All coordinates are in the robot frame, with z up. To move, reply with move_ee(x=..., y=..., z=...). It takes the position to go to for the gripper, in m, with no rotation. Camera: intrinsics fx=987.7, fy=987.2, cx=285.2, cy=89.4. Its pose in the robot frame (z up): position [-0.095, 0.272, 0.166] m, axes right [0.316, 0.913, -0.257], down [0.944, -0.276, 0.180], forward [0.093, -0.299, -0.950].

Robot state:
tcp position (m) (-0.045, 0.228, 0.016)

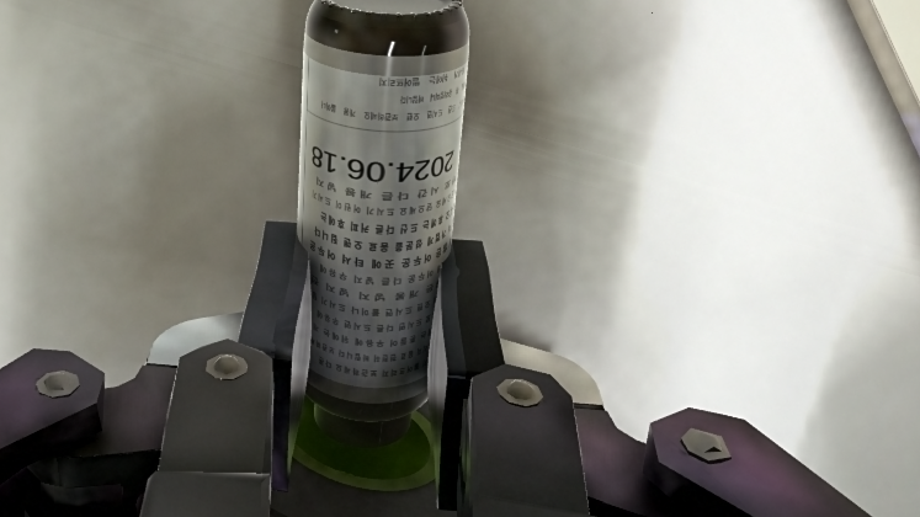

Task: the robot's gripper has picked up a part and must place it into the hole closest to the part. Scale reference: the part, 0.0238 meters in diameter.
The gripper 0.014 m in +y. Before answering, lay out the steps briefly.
Now at (-0.045, 0.228, 0.016)
Move by (0.000, 0.014, 0.000)
x: -0.045 + 0.000 = -0.045
y: 0.228 + 0.014 = 0.242
z: 0.016 + 0.000 = 0.016
So: move_ee(x=-0.045, y=0.242, z=0.016)
